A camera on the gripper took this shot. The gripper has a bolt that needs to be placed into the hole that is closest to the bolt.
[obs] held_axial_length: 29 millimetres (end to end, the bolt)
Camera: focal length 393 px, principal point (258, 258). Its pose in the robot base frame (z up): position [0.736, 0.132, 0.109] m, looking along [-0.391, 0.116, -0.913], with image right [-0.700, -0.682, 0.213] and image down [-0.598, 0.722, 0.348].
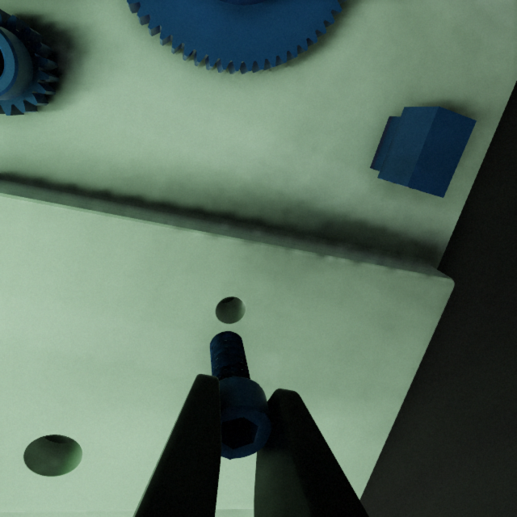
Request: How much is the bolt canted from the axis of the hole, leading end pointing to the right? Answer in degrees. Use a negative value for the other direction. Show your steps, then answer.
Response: Leading end at (226, 343)
20 mm back along its center line: (233, 400)
If it were straight, that would be at (239, 398)
The difference has a component of 6.9 px to the left
At about 5.07 px/mm, that's 6.9 / 5.07 = 1.4 mm
Its back end leans asin(1.4 / 20) = 4° that way, so its leading end points to the right
Answer: 4

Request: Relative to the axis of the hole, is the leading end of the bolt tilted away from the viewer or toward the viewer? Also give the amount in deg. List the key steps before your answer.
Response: Leading end at (226, 343)
20 mm back along its center line: (233, 400)
If it were straight, that would be at (239, 398)
The difference has a component of 0.2 px away from the viewer
At about 3.96 px/mm, that's 0.2 / 3.96 = 0.1 mm
Its back end leans asin(0.1 / 20) = 0° that way
Answer: 0°

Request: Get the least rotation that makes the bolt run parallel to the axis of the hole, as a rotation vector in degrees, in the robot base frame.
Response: [3, -2, 0]

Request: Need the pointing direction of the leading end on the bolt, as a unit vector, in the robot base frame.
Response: [-0.04, -0.06, -1.00]

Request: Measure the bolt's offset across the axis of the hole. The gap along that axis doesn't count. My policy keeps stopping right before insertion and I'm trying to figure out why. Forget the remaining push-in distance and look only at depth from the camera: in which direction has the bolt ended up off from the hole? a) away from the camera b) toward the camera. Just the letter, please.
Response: b

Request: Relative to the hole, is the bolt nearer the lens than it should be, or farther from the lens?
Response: Nearer

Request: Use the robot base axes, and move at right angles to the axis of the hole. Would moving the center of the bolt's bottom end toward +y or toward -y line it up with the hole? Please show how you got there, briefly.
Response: Move to the right ≈ 3.7 mm, along [-0.55, -0.83, 0.00]
Move away from the viewer ≈ 4.0 mm, along [-0.83, 0.55, 0.00]
y: 3.7 × -0.83 + 4.0 × 0.55 = -0.9 mm
Answer: -y

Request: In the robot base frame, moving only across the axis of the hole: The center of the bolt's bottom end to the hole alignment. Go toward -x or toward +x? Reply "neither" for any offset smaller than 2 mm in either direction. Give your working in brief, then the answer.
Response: Move to the right ≈ 3.7 mm, along [-0.55, -0.83, 0.00]
Move away from the viewer ≈ 4.0 mm, along [-0.83, 0.55, 0.00]
x: 3.7 × -0.55 + 4.0 × -0.83 = -5.4 mm
Answer: -x

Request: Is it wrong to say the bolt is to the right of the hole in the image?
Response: Yes

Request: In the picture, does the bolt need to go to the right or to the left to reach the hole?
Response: It needs to go to the right.
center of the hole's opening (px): (230, 310)
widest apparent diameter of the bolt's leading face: 33 px
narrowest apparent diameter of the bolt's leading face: 28 px
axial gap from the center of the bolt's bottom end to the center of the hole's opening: 22.5 mm
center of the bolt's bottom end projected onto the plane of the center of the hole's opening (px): (215, 302)
